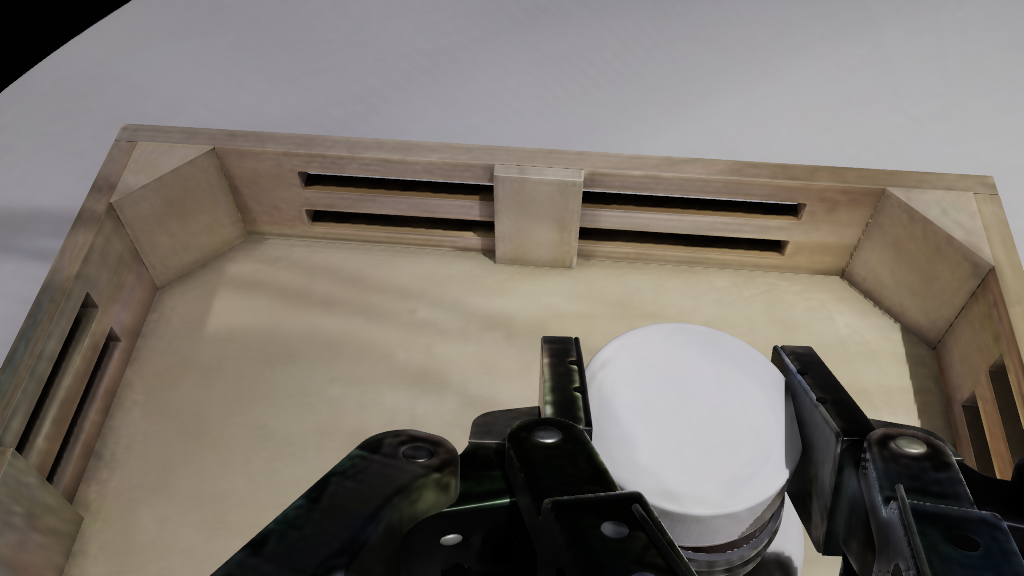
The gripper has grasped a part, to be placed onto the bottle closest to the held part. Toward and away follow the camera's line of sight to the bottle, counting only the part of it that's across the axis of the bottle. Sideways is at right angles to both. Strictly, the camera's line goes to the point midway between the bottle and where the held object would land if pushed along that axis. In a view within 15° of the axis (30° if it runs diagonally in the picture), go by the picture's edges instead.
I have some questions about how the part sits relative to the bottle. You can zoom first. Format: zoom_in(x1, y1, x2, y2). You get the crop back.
zoom_in(480, 136, 920, 576)
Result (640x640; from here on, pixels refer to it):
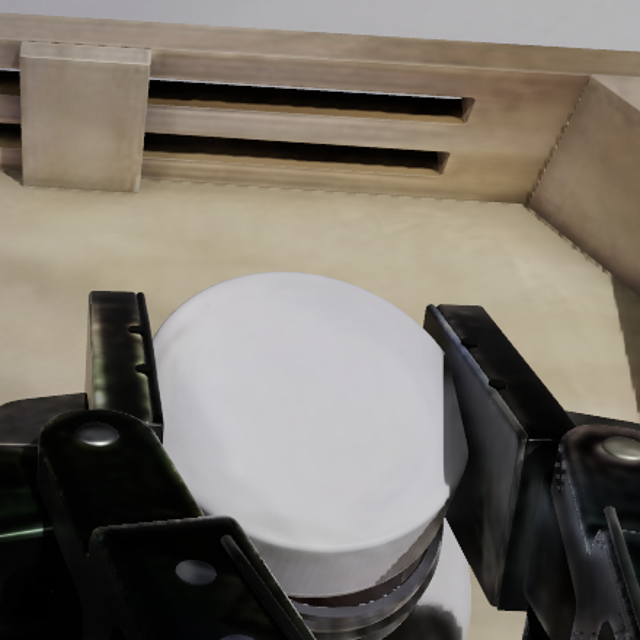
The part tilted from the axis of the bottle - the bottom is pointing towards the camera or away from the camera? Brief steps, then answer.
If it were straight, the part would be seen about 28° from end-on
It's seen about 33° from end-on
Its back end leans 33 - 28 = 5° away from the camera, so its bottom points towards the camera
=> towards
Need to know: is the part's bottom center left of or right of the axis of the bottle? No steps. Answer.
left
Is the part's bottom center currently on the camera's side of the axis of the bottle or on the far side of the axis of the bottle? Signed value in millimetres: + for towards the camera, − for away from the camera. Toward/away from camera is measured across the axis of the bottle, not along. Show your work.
Bottom at (288, 448), bottle at (319, 496)
Gap along the axis ≈ 20.6 mm
Pushed straight on, it lands at (266, 514)
Its miss has a component of 36.6 px towards the camera
Scale that way ≈ 6.51 px/mm
Offset = 36.6 / 6.51 = 5.6 mm
=> 5.6
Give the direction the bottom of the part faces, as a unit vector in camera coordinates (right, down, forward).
[-0.02, 0.66, 0.75]
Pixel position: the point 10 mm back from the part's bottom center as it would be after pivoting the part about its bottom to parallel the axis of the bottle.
(301, 410)
